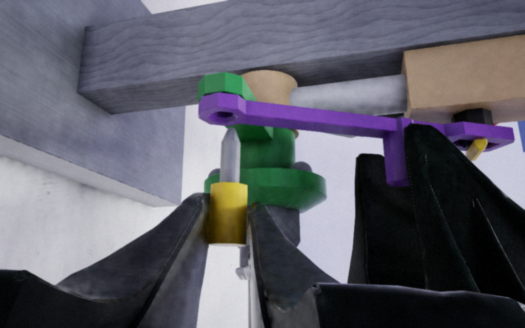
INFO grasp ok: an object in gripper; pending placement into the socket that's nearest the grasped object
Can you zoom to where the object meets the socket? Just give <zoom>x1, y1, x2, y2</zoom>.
<zoom>180, 80, 320, 220</zoom>
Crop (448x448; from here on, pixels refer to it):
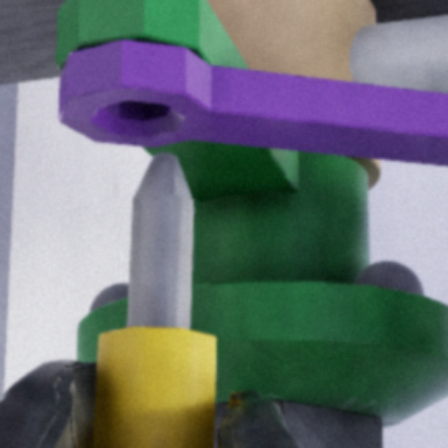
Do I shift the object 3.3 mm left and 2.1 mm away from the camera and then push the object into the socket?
Yes. It's already straight, so go ahead.
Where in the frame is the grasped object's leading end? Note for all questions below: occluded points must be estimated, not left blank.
(165, 155)
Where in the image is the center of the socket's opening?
(137, 118)
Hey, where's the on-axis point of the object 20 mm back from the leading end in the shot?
(159, 322)
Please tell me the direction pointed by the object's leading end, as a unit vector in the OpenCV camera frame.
[0.01, -0.96, 0.27]
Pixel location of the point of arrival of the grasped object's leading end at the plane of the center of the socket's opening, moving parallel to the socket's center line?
(166, 112)
